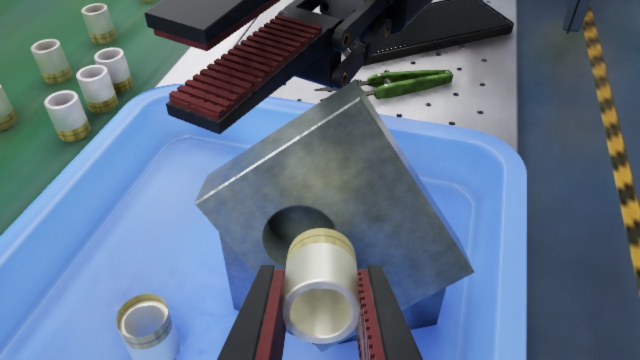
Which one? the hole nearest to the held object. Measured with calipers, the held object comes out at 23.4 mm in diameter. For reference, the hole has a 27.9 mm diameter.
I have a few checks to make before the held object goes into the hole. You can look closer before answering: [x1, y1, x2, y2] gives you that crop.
[220, 160, 400, 340]
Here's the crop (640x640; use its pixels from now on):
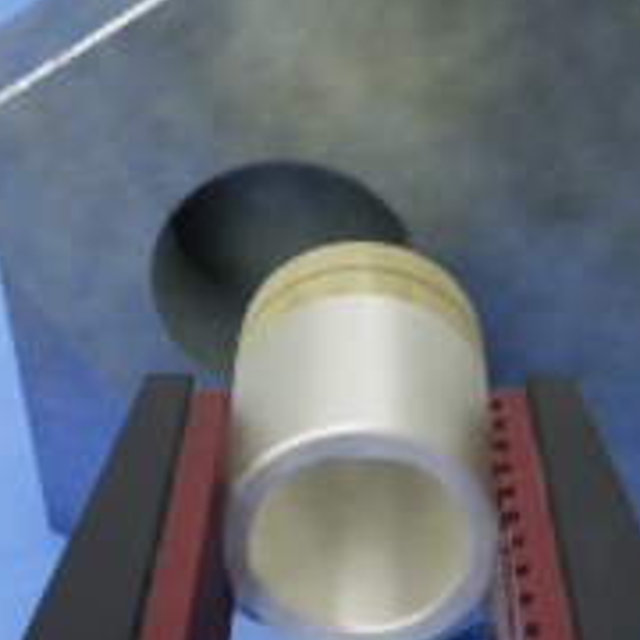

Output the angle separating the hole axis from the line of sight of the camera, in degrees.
30

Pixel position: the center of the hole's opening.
(284, 280)

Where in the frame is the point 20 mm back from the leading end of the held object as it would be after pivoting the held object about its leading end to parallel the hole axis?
(361, 470)

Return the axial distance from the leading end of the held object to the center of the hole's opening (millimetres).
16

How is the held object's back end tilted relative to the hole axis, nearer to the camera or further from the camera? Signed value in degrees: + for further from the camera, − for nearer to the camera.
0

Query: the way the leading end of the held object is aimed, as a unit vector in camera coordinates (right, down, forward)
[0.01, -0.41, 0.91]

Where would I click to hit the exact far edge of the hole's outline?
(281, 393)

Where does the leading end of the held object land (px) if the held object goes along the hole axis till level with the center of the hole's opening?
(360, 263)

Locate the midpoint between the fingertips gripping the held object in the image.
(359, 511)

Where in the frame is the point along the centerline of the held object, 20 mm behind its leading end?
(359, 471)

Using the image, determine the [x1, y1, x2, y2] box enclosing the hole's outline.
[150, 160, 418, 394]

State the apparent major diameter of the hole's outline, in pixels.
268

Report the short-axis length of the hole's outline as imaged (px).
232

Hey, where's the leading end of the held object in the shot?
(360, 346)

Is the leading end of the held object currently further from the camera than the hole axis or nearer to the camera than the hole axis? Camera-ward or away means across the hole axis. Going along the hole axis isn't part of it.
Nearer

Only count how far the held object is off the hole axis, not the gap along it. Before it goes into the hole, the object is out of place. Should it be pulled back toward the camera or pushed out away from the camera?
Pushed out
